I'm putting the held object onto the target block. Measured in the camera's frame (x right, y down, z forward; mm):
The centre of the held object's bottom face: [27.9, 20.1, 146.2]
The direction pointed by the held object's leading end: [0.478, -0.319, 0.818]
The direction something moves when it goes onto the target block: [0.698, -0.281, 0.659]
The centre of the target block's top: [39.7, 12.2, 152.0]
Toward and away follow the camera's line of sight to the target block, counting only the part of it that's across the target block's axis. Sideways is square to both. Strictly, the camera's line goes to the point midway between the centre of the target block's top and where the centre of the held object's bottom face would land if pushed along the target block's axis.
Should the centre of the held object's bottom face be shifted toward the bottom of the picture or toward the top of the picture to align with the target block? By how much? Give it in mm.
1.5 mm up

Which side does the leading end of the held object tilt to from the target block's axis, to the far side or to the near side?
Far side

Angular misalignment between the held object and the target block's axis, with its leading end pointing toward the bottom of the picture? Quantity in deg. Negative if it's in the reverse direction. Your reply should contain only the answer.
-10

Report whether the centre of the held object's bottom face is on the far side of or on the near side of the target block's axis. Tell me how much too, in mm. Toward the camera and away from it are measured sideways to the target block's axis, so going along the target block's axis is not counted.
5.5 mm to the far side
